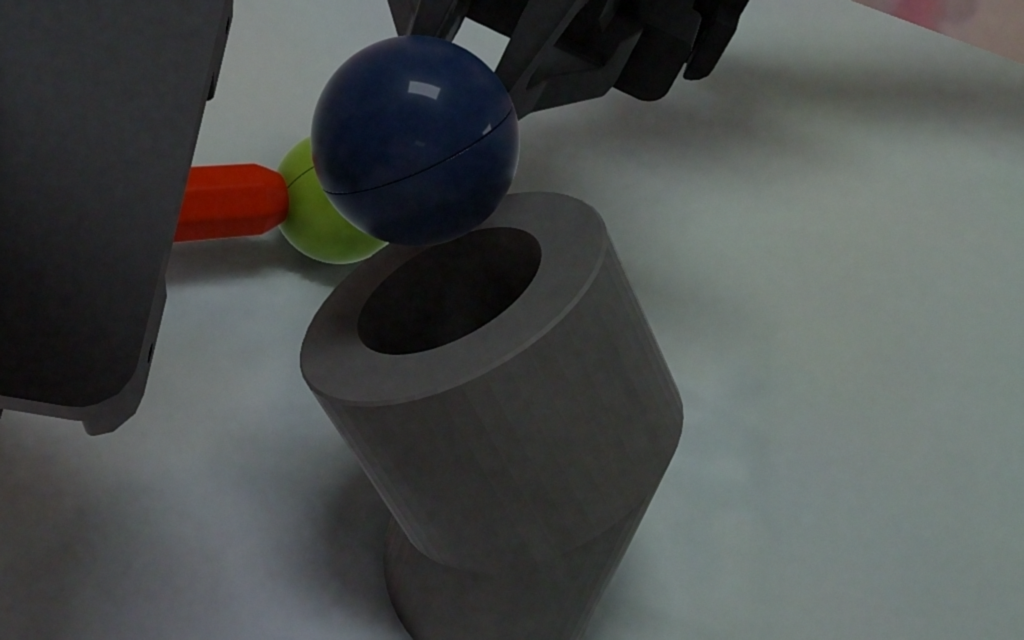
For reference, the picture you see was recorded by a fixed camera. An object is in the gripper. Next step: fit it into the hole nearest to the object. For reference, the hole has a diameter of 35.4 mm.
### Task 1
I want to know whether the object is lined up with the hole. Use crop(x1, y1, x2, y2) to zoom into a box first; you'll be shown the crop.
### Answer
crop(120, 30, 620, 530)
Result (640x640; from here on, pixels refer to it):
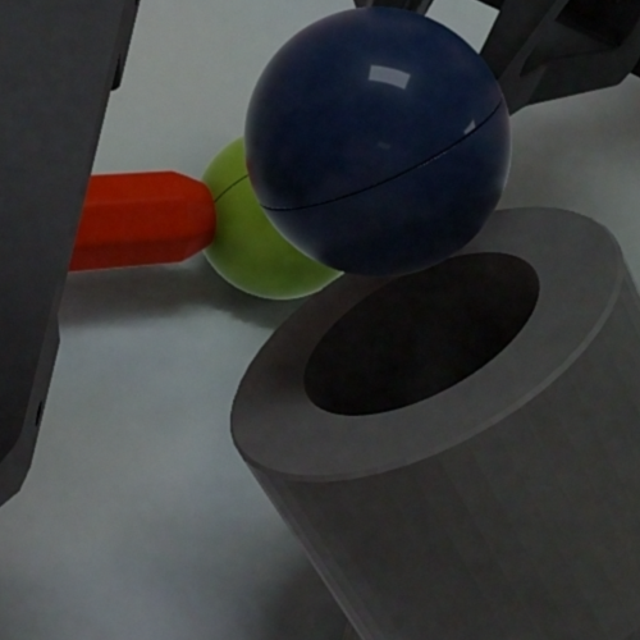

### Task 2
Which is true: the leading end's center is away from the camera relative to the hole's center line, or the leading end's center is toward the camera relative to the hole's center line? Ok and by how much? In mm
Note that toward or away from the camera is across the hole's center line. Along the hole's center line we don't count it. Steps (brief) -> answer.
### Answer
Leading end at [431, 258], hole at [419, 329]
Gap along the axis ≈ 7.7 mm
Pushed straight in, it lands at [454, 303]
Its miss has a component of 7.3 px away from the camera
Scale that way ≈ 3.38 px/mm
Offset = 7.3 / 3.38 = 2.2 mm
Answer: away, 2.2 mm

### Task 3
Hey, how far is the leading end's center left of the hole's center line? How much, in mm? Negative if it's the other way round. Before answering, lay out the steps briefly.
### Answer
Leading end at [431, 258], hole at [419, 329]
Gap along the axis ≈ 7.7 mm
Pushed straight in, it lands at [454, 303]
Its miss has a component of 43.3 px right
Scale that way ≈ 7.29 px/mm
Offset = 43.3 / 7.29 = 5.9 mm
Answer: -5.9

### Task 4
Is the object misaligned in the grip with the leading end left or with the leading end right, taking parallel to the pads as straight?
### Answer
right

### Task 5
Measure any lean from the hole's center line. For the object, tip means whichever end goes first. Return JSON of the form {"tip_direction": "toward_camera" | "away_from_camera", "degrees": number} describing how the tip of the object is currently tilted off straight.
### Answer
{"tip_direction": "toward_camera", "degrees": 6}

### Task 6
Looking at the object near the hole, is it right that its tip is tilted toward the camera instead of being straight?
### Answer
Yes

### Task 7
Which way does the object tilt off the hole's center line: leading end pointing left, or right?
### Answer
left

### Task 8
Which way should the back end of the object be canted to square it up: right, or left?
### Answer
It should be canted left.
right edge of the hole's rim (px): [534, 268]
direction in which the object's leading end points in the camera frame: [0.37, 0.83, 0.41]
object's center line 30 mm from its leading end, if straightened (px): [330, 65]
